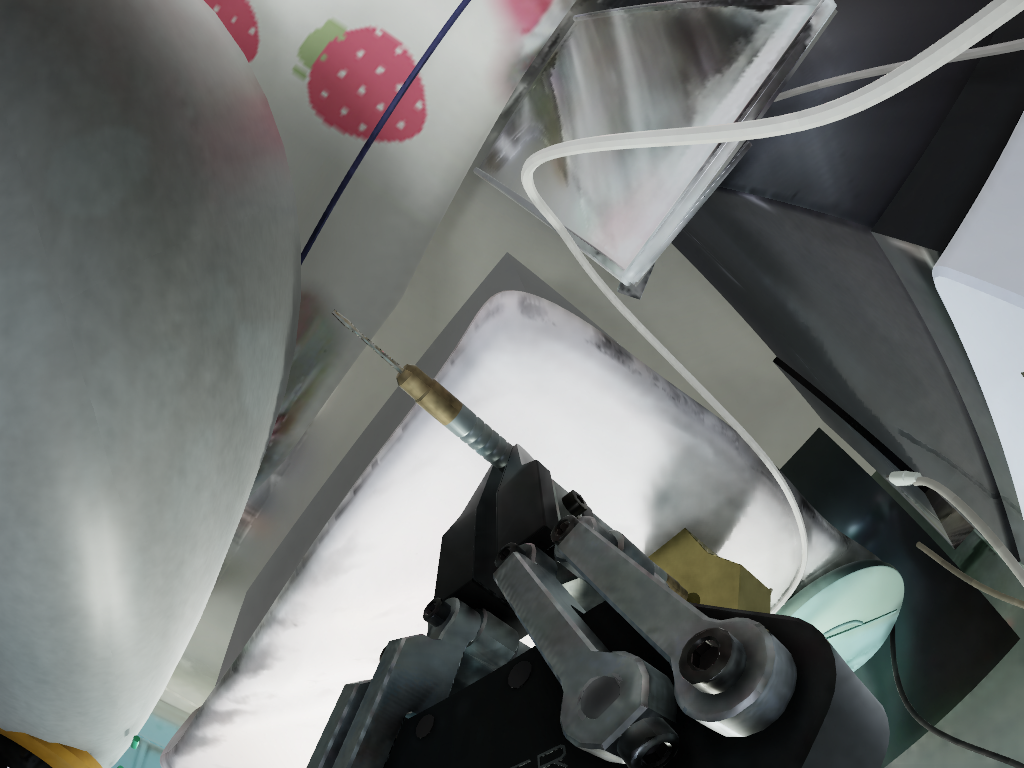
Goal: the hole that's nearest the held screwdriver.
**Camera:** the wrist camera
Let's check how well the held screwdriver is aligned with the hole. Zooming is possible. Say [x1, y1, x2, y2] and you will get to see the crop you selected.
[640, 550, 740, 650]
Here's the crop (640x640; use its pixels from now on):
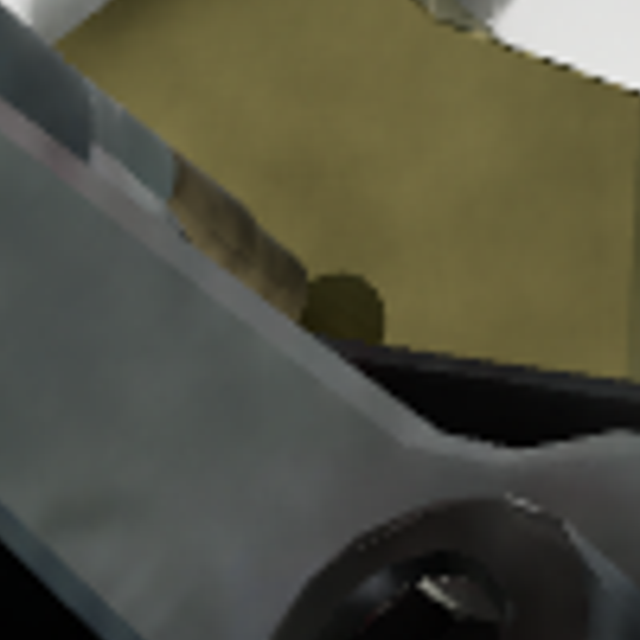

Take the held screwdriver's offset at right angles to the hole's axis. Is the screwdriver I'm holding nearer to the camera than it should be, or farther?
It's nearer than it should be.

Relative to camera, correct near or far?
Far

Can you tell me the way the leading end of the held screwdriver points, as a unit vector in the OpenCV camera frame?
[0.69, 0.63, 0.36]

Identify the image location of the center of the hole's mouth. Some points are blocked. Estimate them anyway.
(322, 339)

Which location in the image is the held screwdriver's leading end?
(268, 308)

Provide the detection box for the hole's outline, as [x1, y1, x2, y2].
[260, 273, 385, 407]

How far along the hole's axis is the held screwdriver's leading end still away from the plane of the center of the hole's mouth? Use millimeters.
10.5 mm
